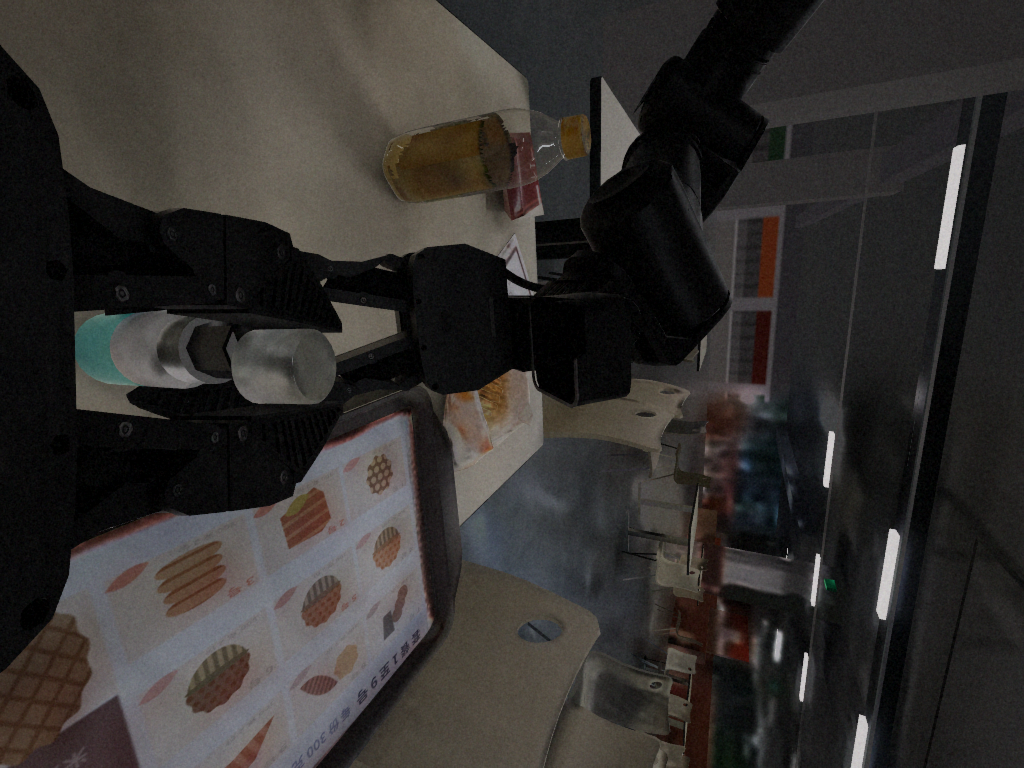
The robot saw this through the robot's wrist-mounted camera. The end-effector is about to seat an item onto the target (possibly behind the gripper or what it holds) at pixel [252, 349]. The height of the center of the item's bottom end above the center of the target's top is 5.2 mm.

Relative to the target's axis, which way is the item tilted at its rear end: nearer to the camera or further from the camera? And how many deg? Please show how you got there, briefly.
Leading end at (260, 366)
20 mm back along its center line: (303, 366)
If it were straight, that would be at (295, 367)
The difference has a component of 9.2 px further from the camera
At about 2.11 px/mm, that's 9.2 / 2.11 = 4.4 mm
Its rear end leans asin(4.4 / 20) = 13° that way, so its leading end points nearer to the camera
=> further, 13 degrees

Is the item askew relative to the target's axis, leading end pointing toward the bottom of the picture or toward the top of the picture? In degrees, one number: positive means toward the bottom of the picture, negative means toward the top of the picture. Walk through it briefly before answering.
Leading end at (260, 366)
20 mm back along its center line: (303, 366)
If it were straight, that would be at (295, 367)
The difference has a component of 0.9 px toward the top of the picture
At about 2.52 px/mm, that's 0.9 / 2.52 = 0.4 mm
Its rear end leans asin(0.4 / 20) = 1° that way, so its leading end points toward the bottom of the picture
=> 1

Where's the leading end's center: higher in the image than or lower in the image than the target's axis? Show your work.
Leading end at (260, 366), target at (252, 349)
Gap along the axis ≈ 5.2 mm
Pushed straight on, it lands at (252, 366)
Its miss has a component of 17.1 px toward the bottom of the picture
Scale that way ≈ 2.42 px/mm
Offset = 17.1 / 2.42 = 7.1 mm
=> lower

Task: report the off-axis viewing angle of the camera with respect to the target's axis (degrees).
36 degrees

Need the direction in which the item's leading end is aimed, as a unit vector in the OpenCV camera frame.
[-0.98, -0.01, 0.22]
